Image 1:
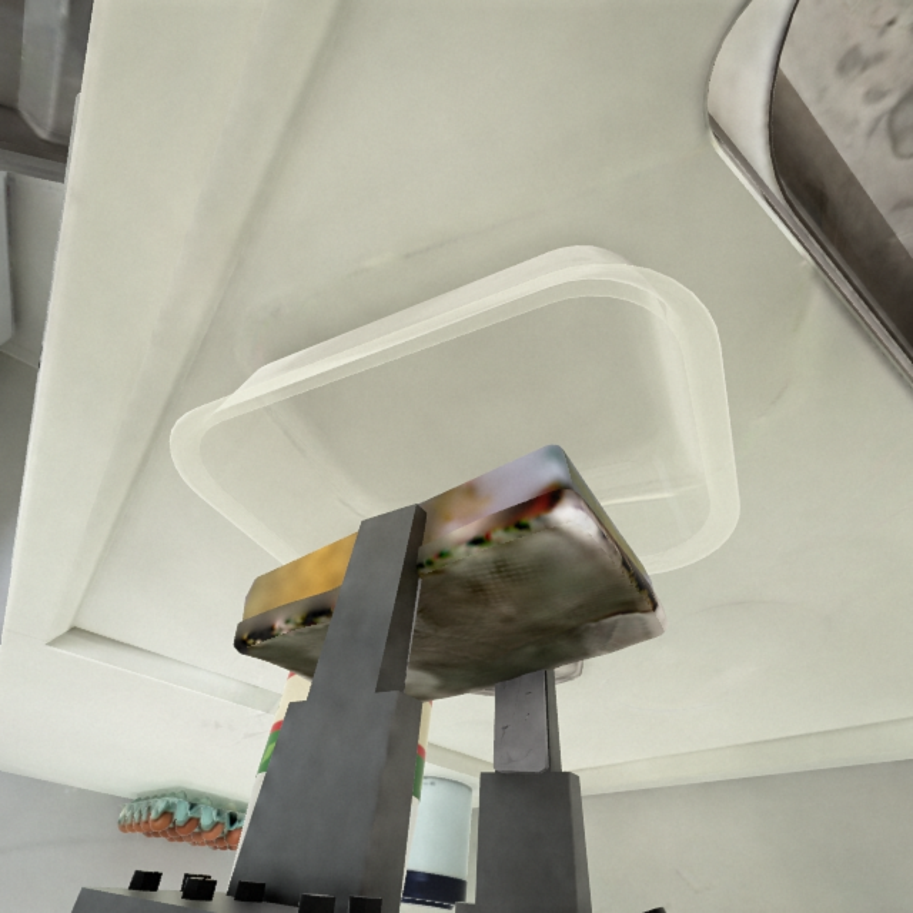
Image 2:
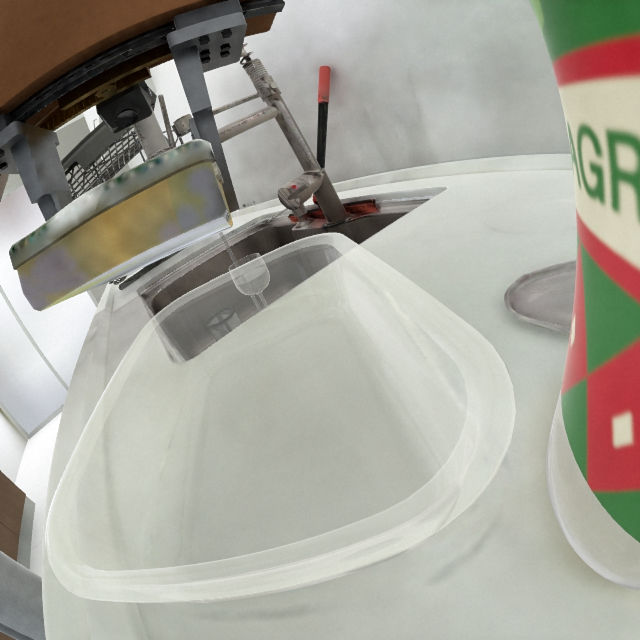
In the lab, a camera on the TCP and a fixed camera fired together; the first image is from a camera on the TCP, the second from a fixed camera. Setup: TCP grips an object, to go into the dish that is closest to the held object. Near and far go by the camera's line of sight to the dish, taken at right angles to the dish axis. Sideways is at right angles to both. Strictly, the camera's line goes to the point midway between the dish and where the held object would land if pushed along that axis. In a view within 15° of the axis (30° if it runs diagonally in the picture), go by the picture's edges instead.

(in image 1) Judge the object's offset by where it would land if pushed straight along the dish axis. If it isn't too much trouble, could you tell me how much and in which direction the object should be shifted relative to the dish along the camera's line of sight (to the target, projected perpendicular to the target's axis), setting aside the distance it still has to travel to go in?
16 mm away from the camera
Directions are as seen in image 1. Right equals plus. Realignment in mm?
-4 mm
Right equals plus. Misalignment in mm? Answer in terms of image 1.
4 mm
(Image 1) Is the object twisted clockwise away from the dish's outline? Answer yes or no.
No
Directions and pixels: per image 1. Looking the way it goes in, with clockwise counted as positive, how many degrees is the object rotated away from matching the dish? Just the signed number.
-6
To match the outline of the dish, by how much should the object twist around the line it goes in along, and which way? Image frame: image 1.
Clockwise, 6°.
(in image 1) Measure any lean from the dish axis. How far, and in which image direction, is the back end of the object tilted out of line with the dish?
9° to the right
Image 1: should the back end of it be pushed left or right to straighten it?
left
